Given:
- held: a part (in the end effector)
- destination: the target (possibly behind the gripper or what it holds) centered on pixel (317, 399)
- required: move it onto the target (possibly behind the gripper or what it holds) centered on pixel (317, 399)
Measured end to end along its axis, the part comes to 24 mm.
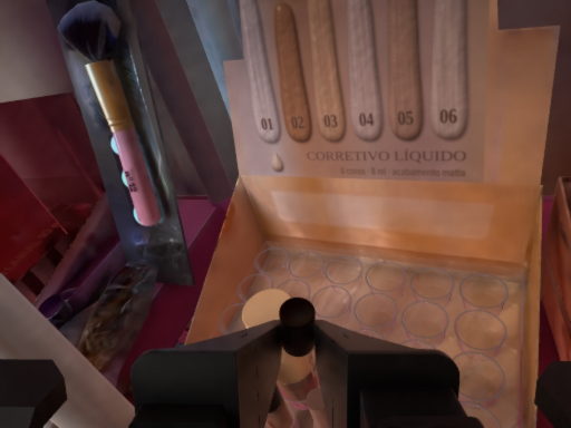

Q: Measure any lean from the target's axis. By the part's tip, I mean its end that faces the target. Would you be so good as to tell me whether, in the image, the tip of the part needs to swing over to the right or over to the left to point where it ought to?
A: It needs to swing 10° over to the right.
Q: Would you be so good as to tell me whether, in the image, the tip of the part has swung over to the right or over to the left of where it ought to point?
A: It has swung 10° over to the left.
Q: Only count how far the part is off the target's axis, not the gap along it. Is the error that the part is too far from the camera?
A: Yes
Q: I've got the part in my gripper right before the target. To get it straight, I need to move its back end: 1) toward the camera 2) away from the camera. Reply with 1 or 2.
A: 2
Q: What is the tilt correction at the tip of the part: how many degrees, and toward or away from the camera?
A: 7° toward the camera
